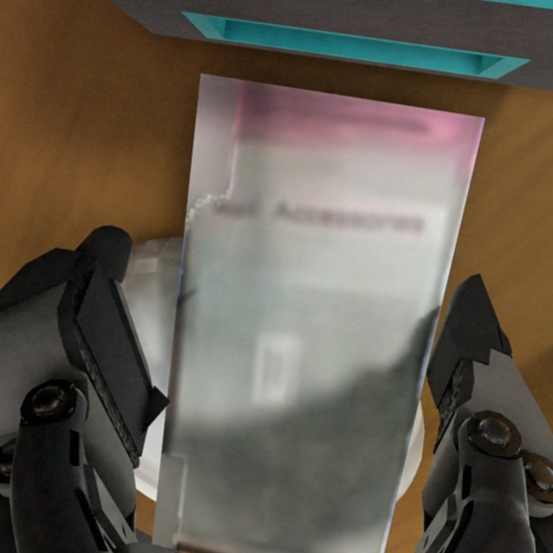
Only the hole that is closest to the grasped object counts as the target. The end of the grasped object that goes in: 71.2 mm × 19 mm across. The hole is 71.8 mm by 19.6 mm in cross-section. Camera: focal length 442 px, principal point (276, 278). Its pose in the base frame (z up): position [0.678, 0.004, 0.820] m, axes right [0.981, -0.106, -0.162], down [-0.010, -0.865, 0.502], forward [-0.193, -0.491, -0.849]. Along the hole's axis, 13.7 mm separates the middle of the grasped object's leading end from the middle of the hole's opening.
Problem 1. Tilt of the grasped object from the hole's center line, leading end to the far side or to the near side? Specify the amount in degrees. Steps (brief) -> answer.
If it were straight, the grasped object would be seen about 83° from end-on
It's seen about 79° from end-on
Its back end leans 83 - 79 = 4° to the near side, so its leading end points to the far side
Answer: Far side, 4 degrees
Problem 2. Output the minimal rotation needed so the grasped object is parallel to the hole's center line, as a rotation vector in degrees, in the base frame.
[4, -1, 0]
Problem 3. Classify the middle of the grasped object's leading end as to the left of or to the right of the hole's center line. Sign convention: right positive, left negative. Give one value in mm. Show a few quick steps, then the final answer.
Leading end at (338, 103), hole at (348, 47)
Gap along the axis ≈ 13.7 mm
Pushed straight in, it lands at (348, 47)
Its miss has a component of 0.3 px left
Scale that way ≈ 3.86 px/mm
Offset = 0.3 / 3.86 = 0.1 mm
Answer: -0.1
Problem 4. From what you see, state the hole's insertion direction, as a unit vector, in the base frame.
[0.21, 0.93, -0.28]
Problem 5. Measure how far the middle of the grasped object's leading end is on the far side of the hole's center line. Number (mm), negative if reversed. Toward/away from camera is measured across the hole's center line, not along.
0.3
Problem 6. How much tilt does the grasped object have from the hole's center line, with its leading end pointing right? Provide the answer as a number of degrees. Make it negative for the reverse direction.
0
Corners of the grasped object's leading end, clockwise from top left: (200, 73), (485, 117), (461, 129), (218, 91)
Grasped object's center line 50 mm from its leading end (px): (304, 283)
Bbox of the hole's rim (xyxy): [204, 16, 504, 75]
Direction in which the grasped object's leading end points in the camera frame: [0.17, -0.97, -0.19]
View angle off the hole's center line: 77 degrees
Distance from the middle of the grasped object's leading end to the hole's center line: 0.3 mm
